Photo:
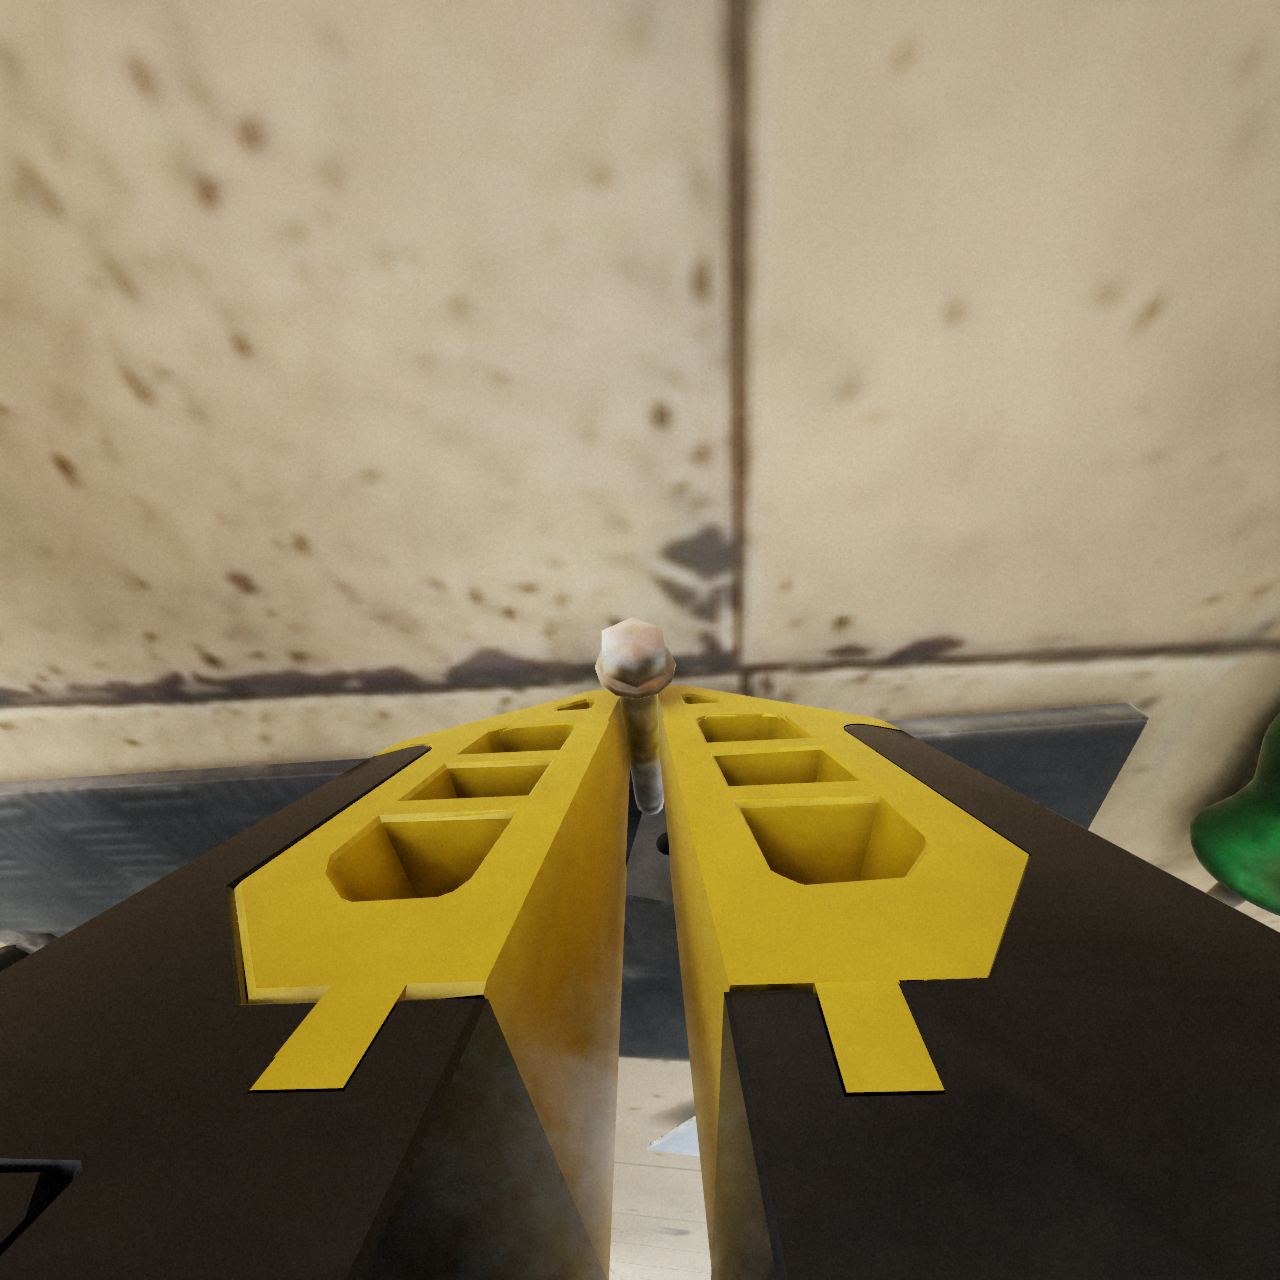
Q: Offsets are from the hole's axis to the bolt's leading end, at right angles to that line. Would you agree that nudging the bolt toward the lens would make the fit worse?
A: Yes

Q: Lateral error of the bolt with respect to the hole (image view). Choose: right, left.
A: Left

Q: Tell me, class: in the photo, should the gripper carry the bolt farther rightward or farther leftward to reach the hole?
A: It should carry it farther rightward.

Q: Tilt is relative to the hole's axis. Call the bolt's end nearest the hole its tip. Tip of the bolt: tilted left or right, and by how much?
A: Left by 3°

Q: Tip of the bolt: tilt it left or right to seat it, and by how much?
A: Right by 3°

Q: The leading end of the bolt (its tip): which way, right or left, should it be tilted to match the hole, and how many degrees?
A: Right, 3°

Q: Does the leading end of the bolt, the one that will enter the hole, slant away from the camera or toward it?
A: away

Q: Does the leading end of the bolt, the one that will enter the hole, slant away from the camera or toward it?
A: away
